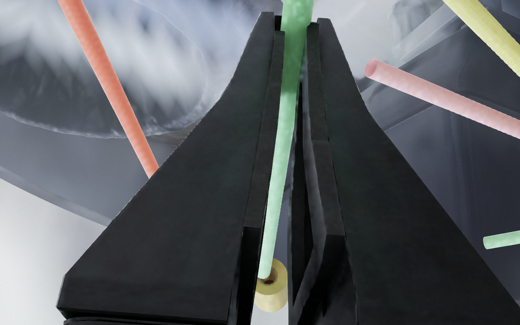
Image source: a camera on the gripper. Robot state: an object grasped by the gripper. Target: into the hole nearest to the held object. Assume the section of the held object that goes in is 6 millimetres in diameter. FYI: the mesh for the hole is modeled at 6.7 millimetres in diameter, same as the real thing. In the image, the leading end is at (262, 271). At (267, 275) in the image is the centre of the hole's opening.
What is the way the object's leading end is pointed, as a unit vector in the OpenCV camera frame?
[-0.05, 0.53, 0.85]
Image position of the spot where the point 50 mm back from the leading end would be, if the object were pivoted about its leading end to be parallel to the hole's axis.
(254, 224)
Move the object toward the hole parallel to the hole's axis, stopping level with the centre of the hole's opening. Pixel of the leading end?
(263, 275)
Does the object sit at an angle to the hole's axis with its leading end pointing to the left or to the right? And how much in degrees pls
Left, 7°
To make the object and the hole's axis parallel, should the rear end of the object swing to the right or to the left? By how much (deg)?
Left, 7°
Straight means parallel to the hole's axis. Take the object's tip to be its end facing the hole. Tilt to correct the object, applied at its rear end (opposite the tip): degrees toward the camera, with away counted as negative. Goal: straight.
4°
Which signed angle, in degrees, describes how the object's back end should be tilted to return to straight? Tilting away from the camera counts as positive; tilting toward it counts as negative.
-4°
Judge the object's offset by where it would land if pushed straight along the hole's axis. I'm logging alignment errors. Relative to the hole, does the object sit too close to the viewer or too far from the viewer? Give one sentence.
It sits too far from the viewer.
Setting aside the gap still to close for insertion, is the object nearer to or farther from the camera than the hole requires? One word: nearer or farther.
farther
